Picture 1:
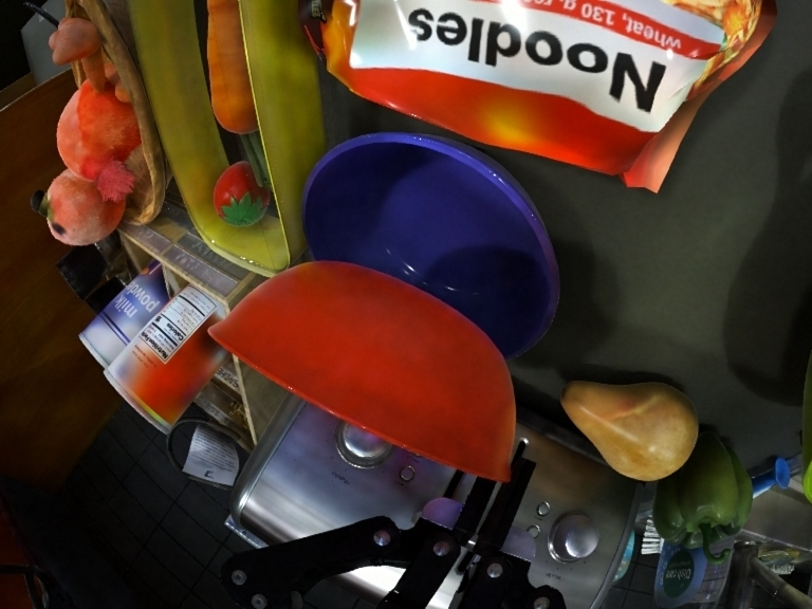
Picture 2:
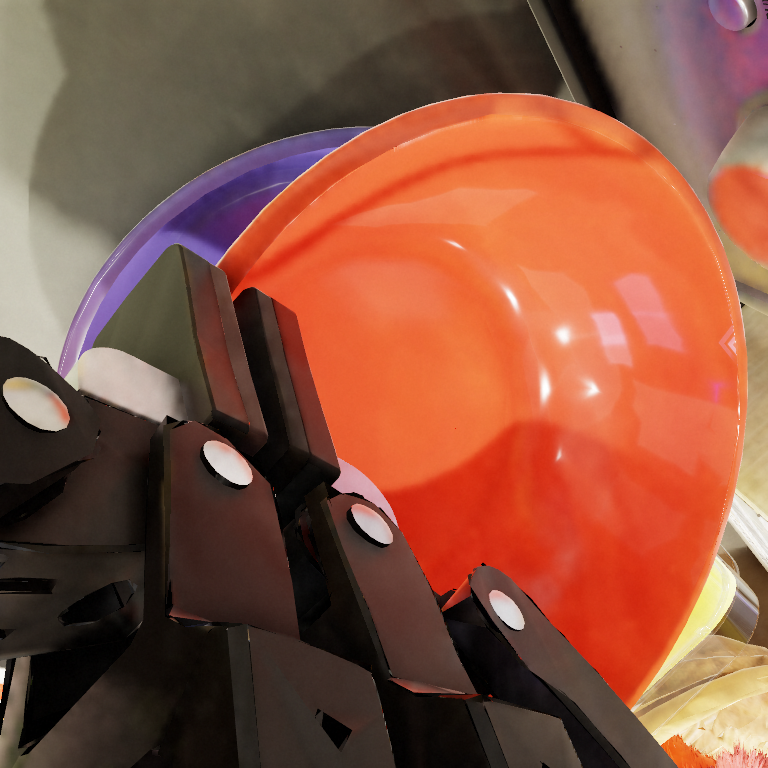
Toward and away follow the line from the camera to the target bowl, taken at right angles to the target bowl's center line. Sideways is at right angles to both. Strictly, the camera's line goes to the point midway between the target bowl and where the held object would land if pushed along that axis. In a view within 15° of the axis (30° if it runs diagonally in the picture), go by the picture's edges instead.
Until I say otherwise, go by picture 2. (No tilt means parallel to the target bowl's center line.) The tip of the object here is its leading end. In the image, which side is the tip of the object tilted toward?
Left
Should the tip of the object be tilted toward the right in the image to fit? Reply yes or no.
yes
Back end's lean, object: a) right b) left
a
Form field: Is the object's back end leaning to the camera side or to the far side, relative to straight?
The back end leans 8° to the camera side.
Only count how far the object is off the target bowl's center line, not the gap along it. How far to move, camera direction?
8.1 mm away from the camera.
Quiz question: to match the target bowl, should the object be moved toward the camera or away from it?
Away from it
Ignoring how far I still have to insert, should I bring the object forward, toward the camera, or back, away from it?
I should bring it back.
